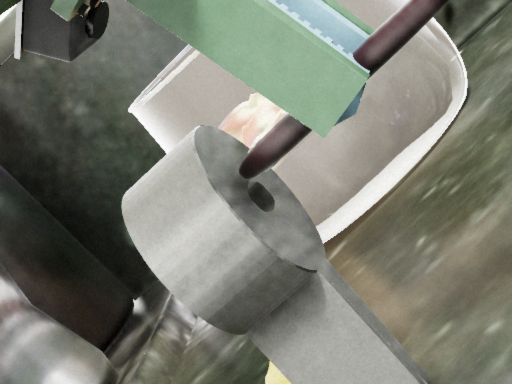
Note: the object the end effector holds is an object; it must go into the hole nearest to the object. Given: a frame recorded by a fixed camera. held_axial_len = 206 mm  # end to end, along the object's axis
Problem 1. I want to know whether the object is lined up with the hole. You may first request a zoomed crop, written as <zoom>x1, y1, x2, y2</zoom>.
<zoom>170, 60, 320, 210</zoom>
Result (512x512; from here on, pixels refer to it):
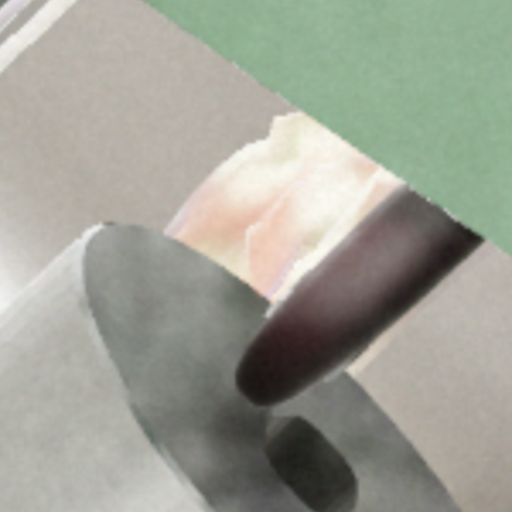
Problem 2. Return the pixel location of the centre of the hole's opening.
(311, 466)
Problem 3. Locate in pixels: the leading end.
(255, 386)
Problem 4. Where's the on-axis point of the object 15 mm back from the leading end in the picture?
(358, 291)
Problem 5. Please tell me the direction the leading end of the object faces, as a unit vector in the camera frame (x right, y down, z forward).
[-0.63, 0.57, 0.53]
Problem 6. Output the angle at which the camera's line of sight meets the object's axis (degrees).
58
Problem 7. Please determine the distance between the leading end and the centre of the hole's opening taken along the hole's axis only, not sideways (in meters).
0.0017
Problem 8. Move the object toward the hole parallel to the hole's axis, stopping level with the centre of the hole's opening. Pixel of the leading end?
(242, 398)
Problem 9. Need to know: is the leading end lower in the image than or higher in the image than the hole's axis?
Higher
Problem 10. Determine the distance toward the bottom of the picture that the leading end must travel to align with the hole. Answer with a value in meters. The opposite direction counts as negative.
0.0090
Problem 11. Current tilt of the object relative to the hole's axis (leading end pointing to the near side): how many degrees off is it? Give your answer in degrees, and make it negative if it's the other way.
-14
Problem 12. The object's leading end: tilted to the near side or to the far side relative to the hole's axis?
Far side
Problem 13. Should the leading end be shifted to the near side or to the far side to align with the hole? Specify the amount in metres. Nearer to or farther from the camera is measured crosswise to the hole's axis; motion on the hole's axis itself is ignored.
0.0018 m to the far side
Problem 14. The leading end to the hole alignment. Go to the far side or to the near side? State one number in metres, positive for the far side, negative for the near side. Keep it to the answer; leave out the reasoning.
0.0018
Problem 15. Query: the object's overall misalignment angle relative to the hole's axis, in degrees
14
